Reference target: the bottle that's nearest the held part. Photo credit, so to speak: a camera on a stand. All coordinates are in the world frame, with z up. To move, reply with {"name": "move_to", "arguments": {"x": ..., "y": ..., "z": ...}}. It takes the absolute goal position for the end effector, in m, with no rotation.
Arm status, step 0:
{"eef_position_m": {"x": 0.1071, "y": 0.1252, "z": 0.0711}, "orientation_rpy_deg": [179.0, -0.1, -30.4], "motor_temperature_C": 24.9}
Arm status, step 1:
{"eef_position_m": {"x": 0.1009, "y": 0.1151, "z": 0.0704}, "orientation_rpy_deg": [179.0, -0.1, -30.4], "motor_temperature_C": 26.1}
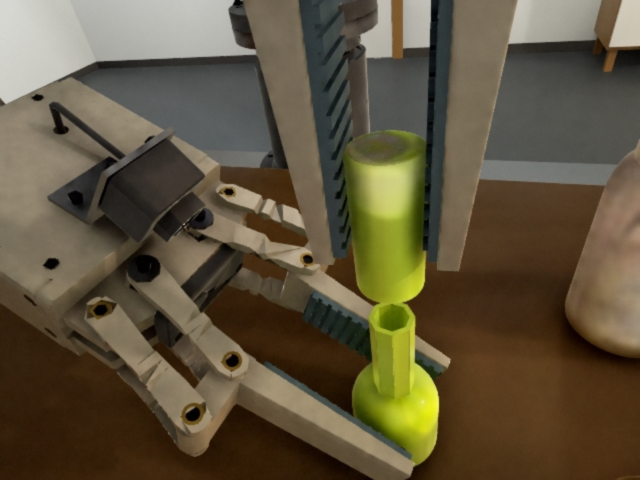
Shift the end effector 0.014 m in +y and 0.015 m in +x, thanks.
{"name": "move_to", "arguments": {"x": 0.1159, "y": 0.1291, "z": 0.0704}}
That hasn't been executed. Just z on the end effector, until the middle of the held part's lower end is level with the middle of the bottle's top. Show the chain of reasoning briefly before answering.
Now at {"x": 0.1009, "y": 0.1151, "z": 0.0704}
Move by {"x": 0.0000, "y": 0.0000, "z": -0.0172}
x: 0.1009 + 0.0000 = 0.1009
y: 0.1151 + 0.0000 = 0.1151
z: 0.0704 - 0.0172 = 0.0532
Final answer: {"name": "move_to", "arguments": {"x": 0.1009, "y": 0.1151, "z": 0.0532}}
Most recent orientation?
[179.0, -0.1, -30.4]
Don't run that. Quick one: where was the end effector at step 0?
{"x": 0.1071, "y": 0.1252, "z": 0.0711}
